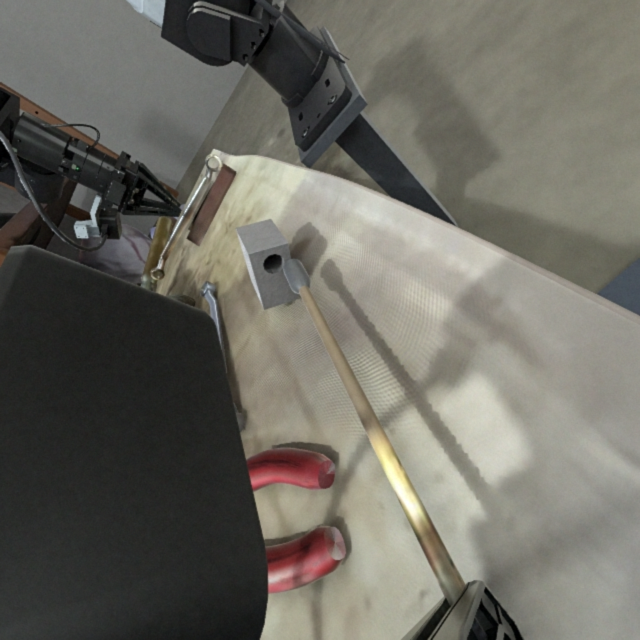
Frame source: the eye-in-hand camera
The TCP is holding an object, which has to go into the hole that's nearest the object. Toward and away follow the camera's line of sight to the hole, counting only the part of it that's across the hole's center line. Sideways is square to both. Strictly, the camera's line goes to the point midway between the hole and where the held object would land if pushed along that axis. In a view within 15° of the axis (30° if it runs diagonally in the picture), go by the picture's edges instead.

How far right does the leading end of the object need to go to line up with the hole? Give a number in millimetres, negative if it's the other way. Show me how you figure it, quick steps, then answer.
Leading end at (292, 267), hole at (273, 264)
Gap along the axis ≈ 10.2 mm
Pushed straight in, it lands at (288, 260)
Its miss has a component of 13.8 px right
Scale that way ≈ 1.4 px/mm
Offset = 13.8 / 1.4 = 9.9 mm
Final answer: -9.9
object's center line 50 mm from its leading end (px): (314, 311)
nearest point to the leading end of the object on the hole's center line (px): (278, 271)
